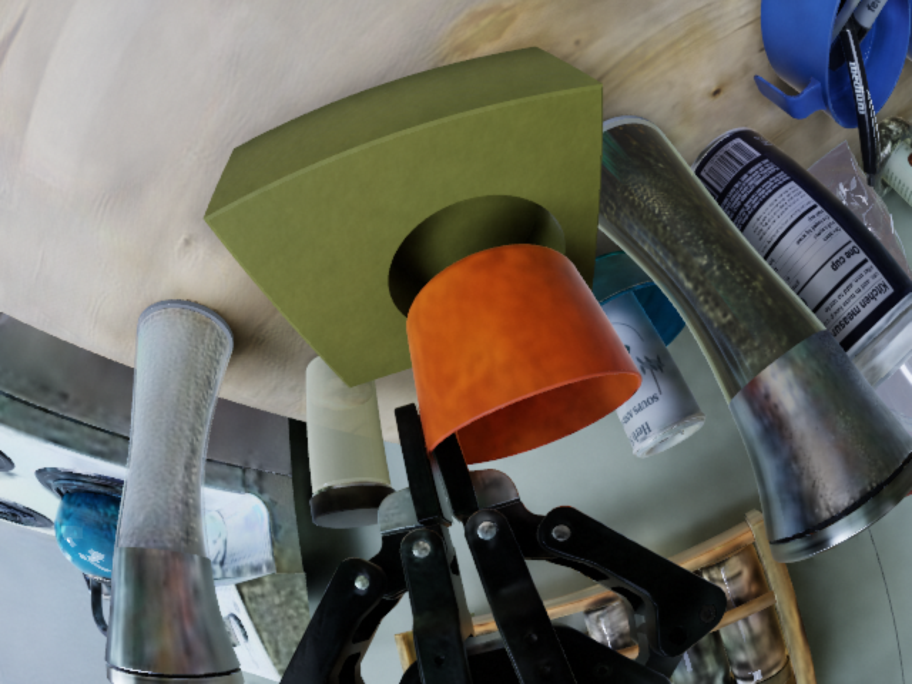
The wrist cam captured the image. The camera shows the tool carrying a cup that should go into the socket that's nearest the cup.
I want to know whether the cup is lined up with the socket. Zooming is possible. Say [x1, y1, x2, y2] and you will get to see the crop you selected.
[240, 70, 630, 460]
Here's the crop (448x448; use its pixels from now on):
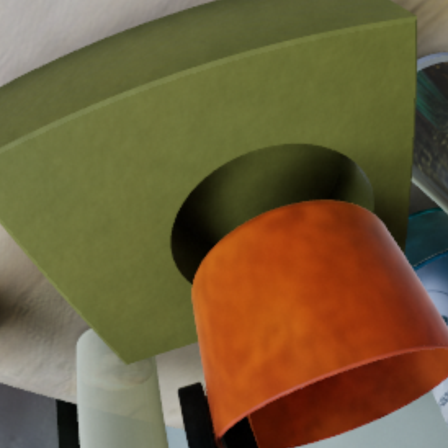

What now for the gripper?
Tilt the cup's back end 6° toward the camera, pivoting on its leading end. Shift the cup 4 mm toward the camera. Then push it straight in.
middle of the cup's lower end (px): [288, 264]
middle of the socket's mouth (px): [276, 233]
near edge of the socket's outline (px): [243, 154]
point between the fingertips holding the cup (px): [213, 395]
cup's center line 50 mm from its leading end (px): [343, 407]
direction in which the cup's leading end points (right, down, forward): [-0.27, -0.84, 0.47]
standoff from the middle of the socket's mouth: 11 mm
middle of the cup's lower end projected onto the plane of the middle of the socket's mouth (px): [279, 240]
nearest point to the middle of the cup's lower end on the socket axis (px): [286, 257]
